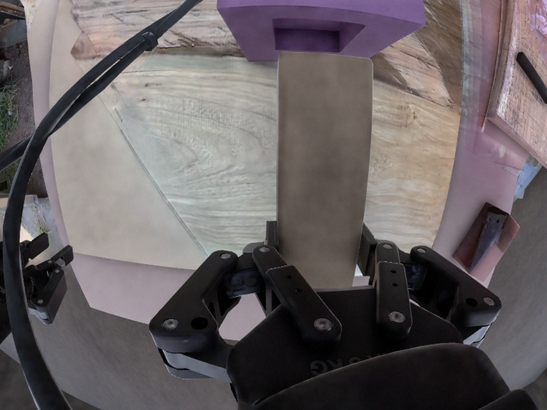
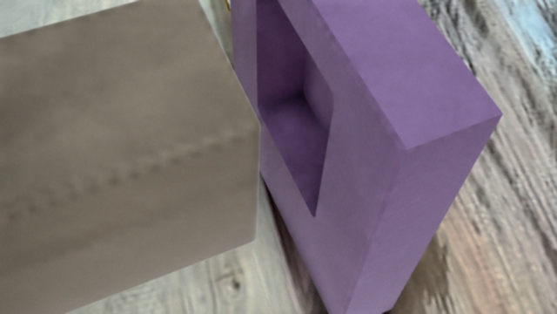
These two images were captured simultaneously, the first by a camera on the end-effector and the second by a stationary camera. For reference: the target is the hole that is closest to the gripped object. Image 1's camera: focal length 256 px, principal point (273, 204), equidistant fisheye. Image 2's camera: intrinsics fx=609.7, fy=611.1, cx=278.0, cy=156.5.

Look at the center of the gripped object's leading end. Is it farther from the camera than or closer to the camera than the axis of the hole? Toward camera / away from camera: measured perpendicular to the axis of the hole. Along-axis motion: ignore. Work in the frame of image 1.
closer

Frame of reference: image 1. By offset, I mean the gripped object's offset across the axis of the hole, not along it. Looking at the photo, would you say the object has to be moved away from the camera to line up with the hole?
Yes

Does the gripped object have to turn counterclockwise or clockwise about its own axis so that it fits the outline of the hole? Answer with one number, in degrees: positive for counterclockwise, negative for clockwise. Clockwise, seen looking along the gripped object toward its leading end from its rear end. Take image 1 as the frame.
1

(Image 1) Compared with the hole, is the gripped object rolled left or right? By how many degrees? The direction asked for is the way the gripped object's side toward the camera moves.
1° right

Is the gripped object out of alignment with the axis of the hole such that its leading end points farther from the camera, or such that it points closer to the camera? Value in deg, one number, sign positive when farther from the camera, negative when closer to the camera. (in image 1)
1

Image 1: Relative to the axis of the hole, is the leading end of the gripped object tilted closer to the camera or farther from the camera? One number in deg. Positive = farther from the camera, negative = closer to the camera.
1
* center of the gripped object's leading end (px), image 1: (317, 65)
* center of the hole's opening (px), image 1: (312, 38)
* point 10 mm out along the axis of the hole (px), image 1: (312, 51)
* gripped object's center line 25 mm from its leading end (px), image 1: (317, 103)
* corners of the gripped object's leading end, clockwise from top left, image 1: (279, 50), (373, 57), (341, 76), (277, 73)
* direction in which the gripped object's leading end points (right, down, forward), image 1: [0.00, -0.95, -0.32]
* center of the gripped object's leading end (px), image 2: (229, 124)
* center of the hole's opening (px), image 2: (287, 104)
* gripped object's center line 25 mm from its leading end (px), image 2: (147, 151)
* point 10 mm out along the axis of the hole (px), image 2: (258, 114)
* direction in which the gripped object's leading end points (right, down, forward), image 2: [0.92, -0.32, 0.24]
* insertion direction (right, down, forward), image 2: [0.92, -0.33, 0.23]
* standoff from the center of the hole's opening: 20 mm
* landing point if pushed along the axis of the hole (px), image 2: (291, 103)
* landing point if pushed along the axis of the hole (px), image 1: (316, 36)
